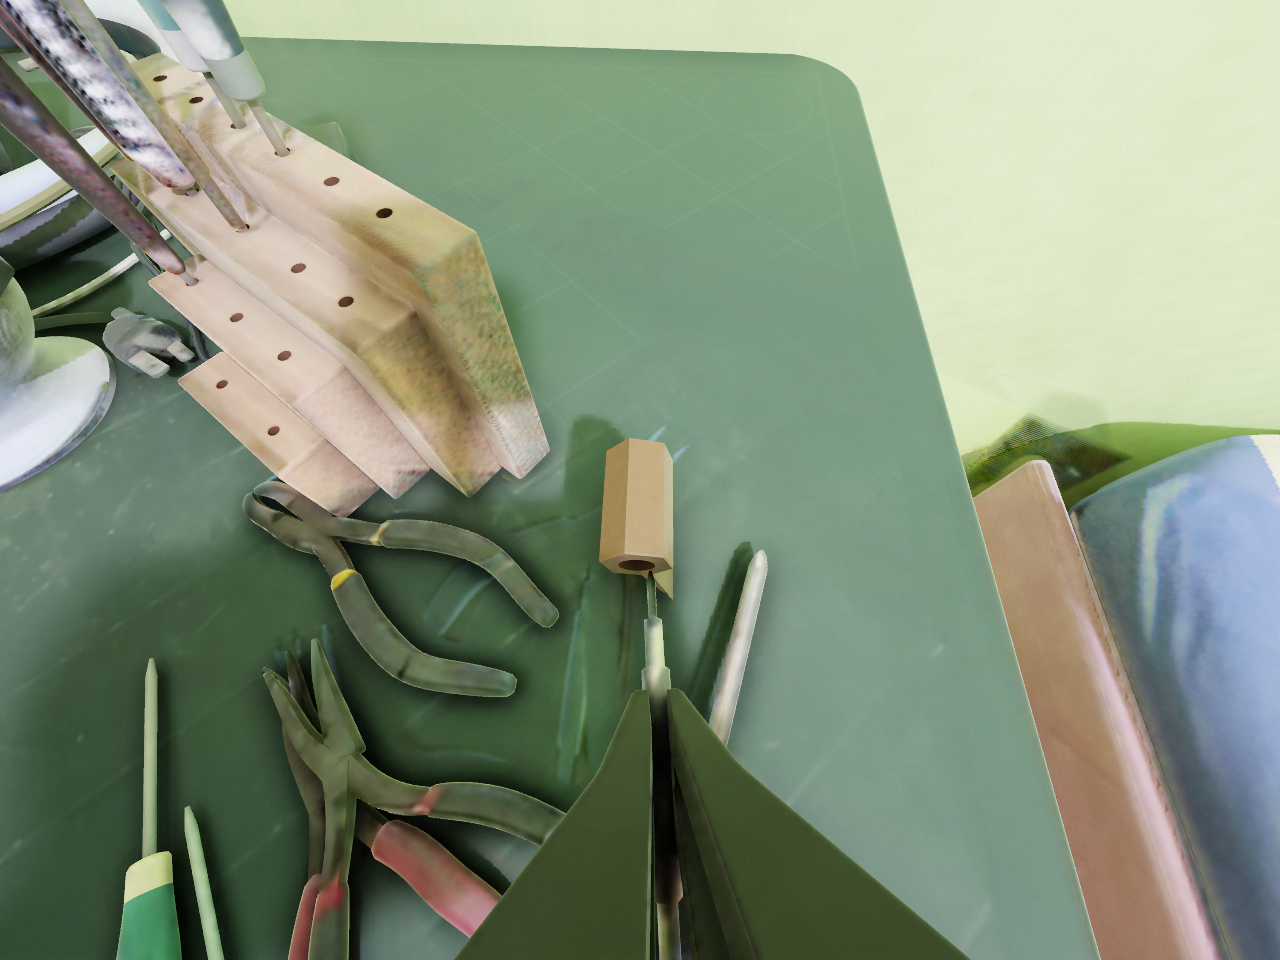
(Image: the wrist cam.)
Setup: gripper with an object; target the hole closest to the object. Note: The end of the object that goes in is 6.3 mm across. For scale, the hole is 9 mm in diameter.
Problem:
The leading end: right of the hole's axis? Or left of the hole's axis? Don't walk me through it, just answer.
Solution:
right
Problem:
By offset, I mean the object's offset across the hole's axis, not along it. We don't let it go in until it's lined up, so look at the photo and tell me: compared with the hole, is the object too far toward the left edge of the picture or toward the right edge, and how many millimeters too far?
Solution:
Toward the right edge, 3.4 mm
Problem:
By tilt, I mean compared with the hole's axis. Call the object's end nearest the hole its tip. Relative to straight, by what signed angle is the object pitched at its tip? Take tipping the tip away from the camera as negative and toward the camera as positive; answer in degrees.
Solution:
-2°
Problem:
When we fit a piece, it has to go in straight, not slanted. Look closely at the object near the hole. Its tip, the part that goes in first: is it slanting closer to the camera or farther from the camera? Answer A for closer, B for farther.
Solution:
B
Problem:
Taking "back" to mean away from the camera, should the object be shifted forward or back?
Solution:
forward
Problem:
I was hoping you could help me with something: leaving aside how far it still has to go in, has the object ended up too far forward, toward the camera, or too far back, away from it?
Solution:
back
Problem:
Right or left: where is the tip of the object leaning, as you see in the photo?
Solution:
left
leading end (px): x=650, y=570
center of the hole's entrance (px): x=636, y=565
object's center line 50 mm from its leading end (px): x=662, y=814
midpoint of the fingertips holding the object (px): x=657, y=712
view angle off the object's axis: 72°
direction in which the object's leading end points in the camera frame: [-0.04, -0.88, 0.48]
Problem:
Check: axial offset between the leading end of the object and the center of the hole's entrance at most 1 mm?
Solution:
yes
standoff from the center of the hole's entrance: 0.4 mm
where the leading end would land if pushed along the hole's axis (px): x=650, y=569
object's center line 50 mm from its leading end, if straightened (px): x=646, y=813
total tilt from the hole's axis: 4°
